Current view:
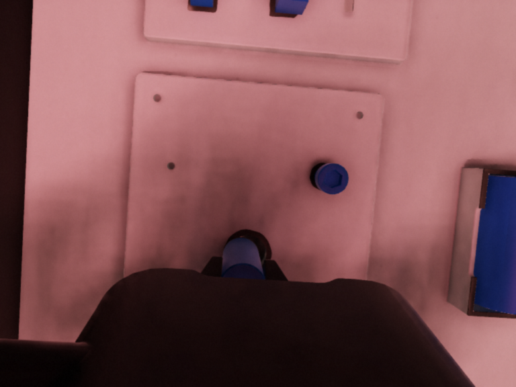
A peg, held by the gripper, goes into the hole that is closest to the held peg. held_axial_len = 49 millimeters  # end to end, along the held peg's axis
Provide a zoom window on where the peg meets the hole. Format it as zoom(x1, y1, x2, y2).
zoom(210, 210, 310, 310)
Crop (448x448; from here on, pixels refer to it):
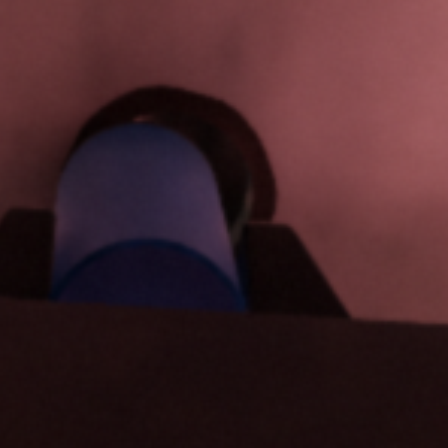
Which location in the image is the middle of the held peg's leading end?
(137, 198)
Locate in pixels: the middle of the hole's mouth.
(168, 196)
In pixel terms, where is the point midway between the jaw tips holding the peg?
(127, 259)
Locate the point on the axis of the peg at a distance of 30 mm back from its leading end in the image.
(141, 275)
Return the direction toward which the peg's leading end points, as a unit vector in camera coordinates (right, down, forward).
[-0.05, -0.09, 1.00]
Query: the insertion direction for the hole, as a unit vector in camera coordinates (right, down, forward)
[-0.05, -0.07, 1.00]
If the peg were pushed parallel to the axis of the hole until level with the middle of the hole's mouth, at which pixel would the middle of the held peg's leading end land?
(137, 196)
